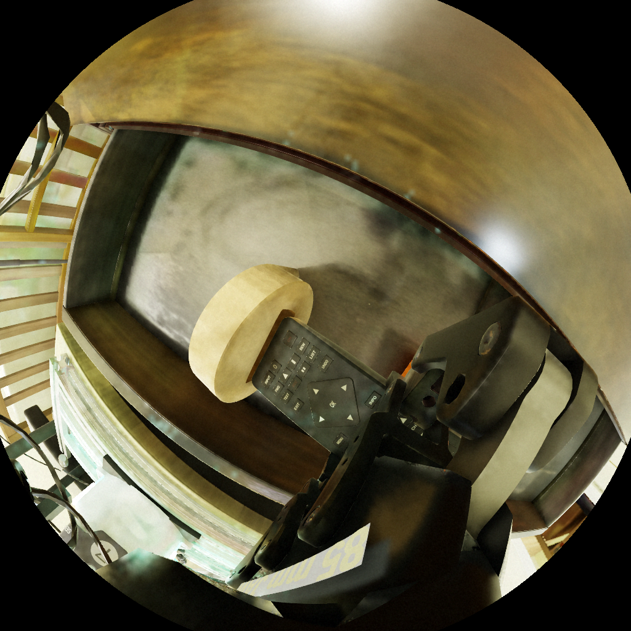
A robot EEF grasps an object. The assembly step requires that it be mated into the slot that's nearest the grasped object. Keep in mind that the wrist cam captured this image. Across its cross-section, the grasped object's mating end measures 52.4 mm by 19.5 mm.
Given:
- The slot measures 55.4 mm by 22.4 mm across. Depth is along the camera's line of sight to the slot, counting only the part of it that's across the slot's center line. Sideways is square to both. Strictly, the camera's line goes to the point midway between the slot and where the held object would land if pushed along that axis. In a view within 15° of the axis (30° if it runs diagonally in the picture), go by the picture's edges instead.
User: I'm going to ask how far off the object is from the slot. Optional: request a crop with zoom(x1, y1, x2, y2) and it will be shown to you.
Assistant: zoom(200, 270, 370, 440)
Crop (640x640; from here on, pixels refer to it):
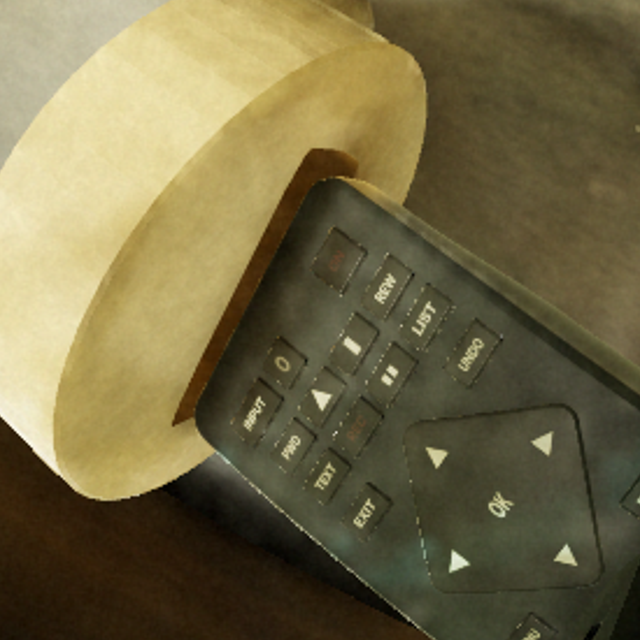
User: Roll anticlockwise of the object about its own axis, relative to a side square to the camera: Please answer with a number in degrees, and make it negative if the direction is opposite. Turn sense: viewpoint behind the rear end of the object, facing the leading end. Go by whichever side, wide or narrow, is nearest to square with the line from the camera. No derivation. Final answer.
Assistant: 25
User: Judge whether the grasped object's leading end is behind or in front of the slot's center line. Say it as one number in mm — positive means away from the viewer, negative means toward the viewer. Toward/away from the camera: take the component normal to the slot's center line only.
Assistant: 2.6
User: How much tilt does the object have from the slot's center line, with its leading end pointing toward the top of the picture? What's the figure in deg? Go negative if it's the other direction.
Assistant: 3
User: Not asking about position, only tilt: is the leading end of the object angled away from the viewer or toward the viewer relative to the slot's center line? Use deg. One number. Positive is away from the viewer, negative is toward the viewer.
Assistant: 5
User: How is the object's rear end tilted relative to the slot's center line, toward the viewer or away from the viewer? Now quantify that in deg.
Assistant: toward, 5°
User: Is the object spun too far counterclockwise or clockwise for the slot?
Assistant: Clockwise
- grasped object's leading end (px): (276, 296)
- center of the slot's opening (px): (265, 289)
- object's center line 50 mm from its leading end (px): (508, 481)
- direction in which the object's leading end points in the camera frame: [-0.77, -0.53, 0.37]
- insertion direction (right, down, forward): [-0.81, -0.52, 0.28]
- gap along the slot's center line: 1.2 mm
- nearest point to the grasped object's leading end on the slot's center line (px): (271, 293)
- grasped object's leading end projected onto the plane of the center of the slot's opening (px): (270, 292)
